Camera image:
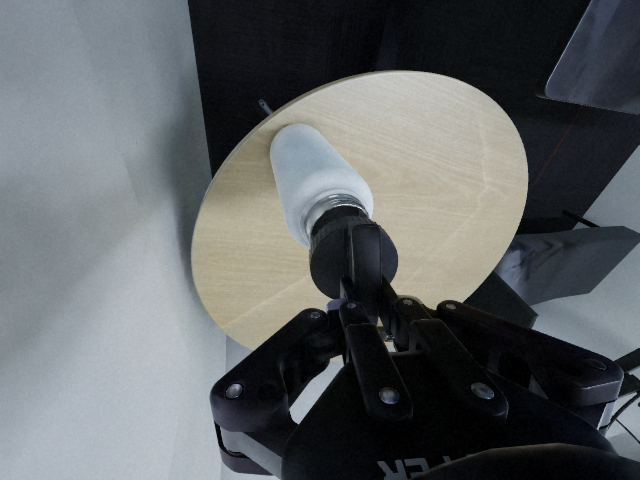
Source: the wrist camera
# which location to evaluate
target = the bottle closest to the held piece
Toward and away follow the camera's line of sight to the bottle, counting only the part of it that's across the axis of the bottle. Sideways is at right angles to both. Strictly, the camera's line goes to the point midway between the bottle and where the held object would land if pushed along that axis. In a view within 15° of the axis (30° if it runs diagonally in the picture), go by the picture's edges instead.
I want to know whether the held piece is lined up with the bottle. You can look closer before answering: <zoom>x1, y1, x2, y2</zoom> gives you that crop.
<zoom>220, 170, 410, 360</zoom>
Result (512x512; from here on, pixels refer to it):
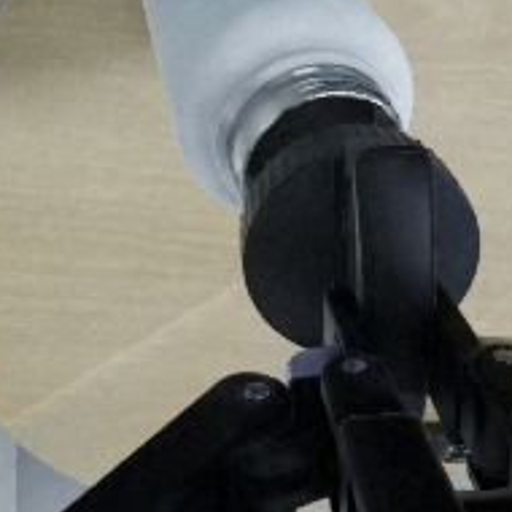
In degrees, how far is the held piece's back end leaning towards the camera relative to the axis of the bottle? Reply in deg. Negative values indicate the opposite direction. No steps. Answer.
15
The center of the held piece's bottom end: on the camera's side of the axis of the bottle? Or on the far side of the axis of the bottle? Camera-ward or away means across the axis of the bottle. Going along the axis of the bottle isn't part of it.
far side
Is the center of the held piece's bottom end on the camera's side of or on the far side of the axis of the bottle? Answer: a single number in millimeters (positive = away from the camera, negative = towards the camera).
8.4
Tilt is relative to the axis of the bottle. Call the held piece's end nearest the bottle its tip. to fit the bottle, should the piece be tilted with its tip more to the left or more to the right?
left
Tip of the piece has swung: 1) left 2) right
2
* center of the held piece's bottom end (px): (350, 227)
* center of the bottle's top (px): (325, 170)
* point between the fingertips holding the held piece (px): (382, 319)
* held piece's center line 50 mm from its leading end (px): (384, 321)
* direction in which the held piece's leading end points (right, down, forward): [-0.06, -0.41, 0.91]
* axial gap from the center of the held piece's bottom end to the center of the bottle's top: 20.4 mm
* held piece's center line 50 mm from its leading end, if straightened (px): (413, 348)
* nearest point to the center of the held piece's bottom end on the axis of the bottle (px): (345, 207)
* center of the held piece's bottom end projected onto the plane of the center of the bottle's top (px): (330, 189)
